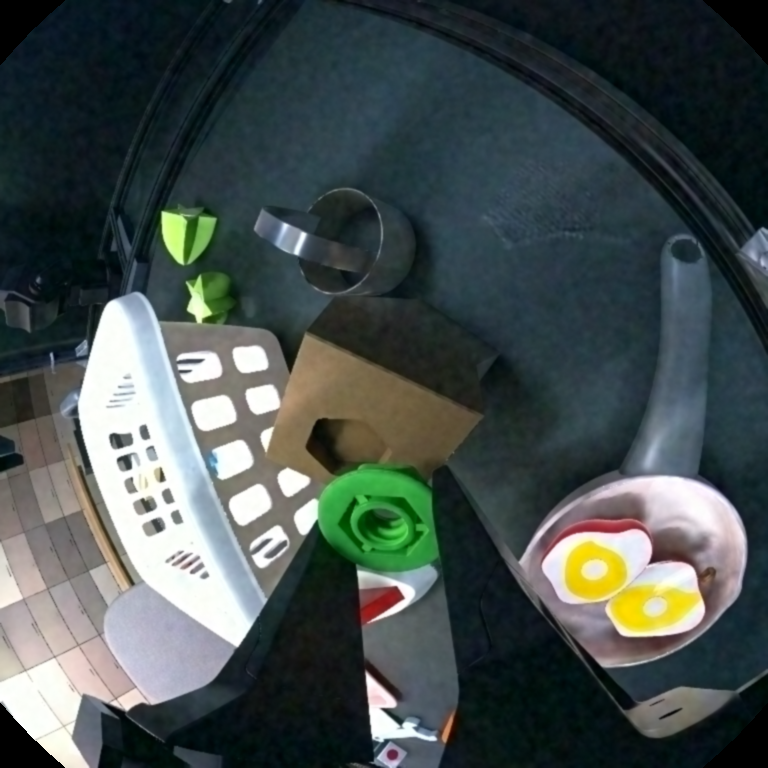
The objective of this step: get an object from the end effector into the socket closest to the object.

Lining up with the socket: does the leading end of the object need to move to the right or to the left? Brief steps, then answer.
Leading end at x=390, y=500, socket at x=347, y=450
Gap along the axis ≈ 17.2 mm
Pushed straight in, it lands at x=397, y=457
Its miss has a component of 50.3 px to the right
Scale that way ≈ 3.18 px/mm
Offset = 50.3 / 3.18 = 15.8 mm
Answer: left

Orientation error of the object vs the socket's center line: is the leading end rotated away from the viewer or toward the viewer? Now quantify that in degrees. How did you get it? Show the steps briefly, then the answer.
If it were straight, the object would be seen about 53° from end-on
It's seen about 38° from end-on
Its back end leans 53 - 38 = 15° toward the viewer, so its leading end points away from the viewer
Answer: 15° away

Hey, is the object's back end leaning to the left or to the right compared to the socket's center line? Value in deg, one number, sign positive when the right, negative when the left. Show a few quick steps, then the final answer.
Leading end at x=390, y=500
10 mm back along its center line: x=383, y=523
If it were straight, that would be at x=385, y=529
The difference has a component of 3.3 px to the left
At about 3.89 px/mm, that's 3.3 / 3.89 = 0.8 mm
Its back end leans asin(0.8 / 10) = 5° that way, so its leading end points to the right
Answer: -5

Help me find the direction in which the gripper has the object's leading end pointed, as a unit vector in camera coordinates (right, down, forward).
[0.17, -0.31, 0.94]
